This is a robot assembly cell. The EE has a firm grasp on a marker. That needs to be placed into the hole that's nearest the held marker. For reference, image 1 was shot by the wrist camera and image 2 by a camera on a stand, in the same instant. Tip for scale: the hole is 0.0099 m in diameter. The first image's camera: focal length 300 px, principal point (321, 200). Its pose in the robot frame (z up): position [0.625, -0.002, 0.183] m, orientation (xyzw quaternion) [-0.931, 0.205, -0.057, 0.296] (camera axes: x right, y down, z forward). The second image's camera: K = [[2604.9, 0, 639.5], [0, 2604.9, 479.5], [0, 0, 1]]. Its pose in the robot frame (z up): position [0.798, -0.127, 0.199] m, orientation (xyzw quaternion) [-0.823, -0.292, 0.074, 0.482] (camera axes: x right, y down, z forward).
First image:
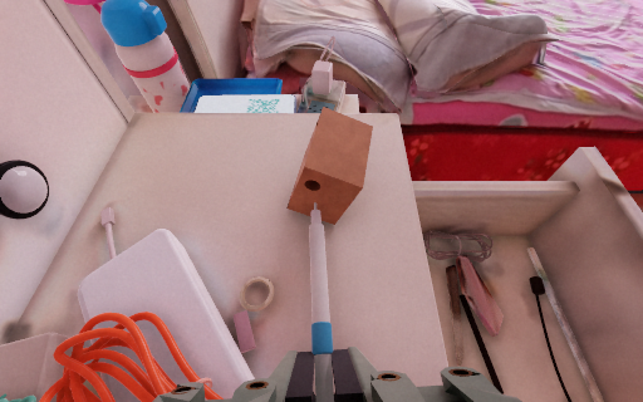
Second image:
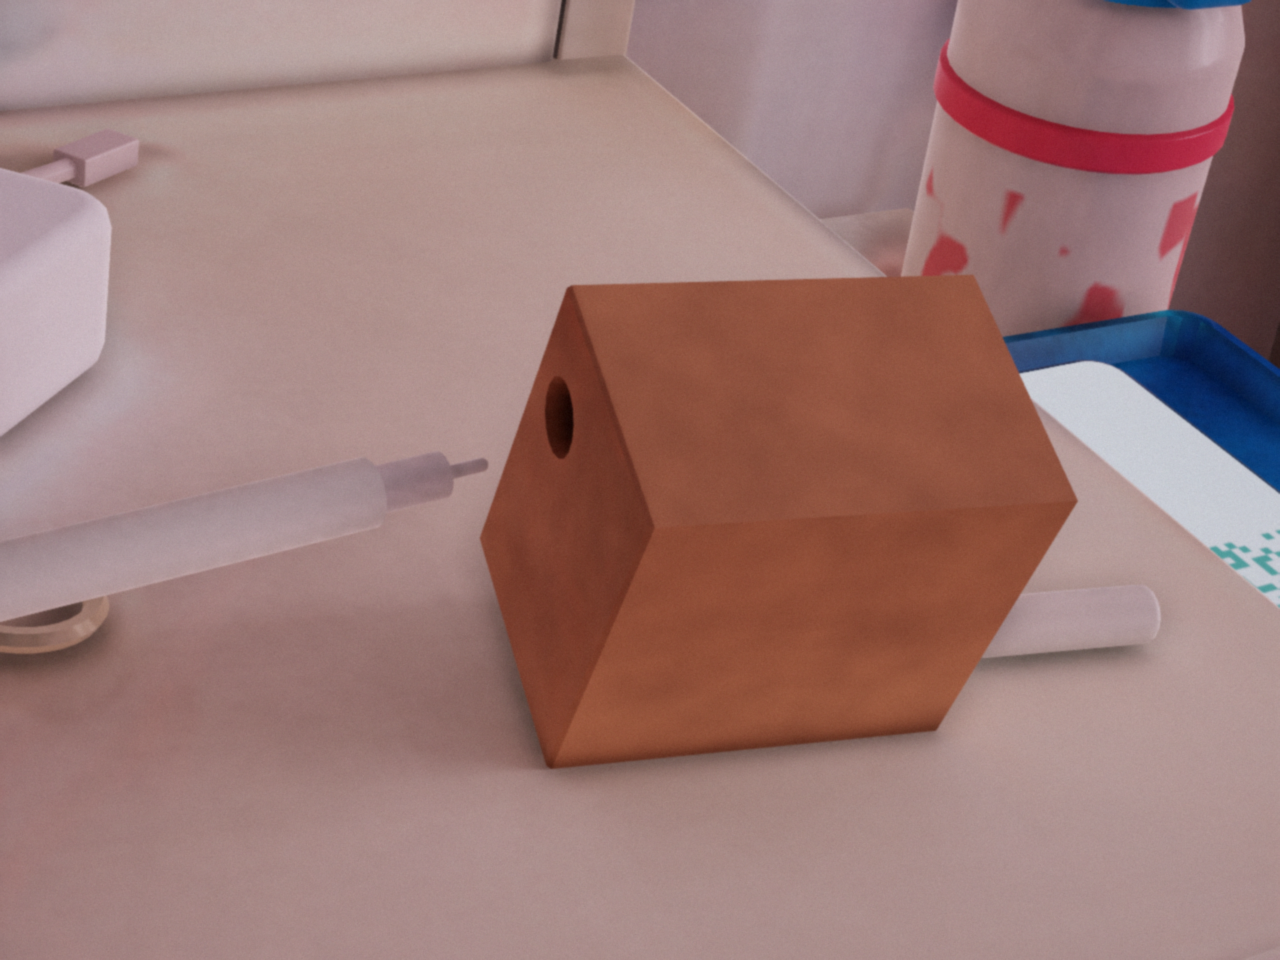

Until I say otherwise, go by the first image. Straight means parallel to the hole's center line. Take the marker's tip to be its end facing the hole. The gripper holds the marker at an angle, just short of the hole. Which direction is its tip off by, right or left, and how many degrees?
Left, 14.8 degrees
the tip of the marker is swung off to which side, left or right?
left
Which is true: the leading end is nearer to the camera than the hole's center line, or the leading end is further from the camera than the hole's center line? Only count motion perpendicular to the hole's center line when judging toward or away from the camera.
further
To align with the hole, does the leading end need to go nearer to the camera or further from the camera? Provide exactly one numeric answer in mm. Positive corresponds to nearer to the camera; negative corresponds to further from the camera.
2.8
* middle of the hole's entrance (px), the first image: (312, 185)
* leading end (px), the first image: (315, 202)
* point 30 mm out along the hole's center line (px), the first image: (300, 228)
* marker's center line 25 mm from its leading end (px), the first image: (317, 241)
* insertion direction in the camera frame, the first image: [0.20, -0.80, 0.56]
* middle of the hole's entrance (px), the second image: (559, 417)
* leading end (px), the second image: (487, 463)
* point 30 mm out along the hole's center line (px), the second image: (310, 429)
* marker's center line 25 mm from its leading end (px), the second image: (296, 509)
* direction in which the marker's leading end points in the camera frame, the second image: [0.82, -0.21, 0.54]
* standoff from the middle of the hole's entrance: 9.5 mm
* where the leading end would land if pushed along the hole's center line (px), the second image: (564, 459)
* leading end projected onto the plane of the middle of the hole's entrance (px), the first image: (318, 190)
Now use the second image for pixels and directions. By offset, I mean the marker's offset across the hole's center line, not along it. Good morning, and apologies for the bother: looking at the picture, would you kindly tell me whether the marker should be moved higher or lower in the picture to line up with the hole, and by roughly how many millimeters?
Higher, by 4.9 mm
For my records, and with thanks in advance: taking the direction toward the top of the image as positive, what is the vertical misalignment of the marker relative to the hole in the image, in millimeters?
-4.9 mm
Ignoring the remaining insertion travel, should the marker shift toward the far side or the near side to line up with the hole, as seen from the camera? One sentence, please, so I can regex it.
It should shift toward the far side.
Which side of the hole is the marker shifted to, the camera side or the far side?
The camera side, 1.1 mm.
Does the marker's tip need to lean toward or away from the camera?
It needs to lean toward the camera.
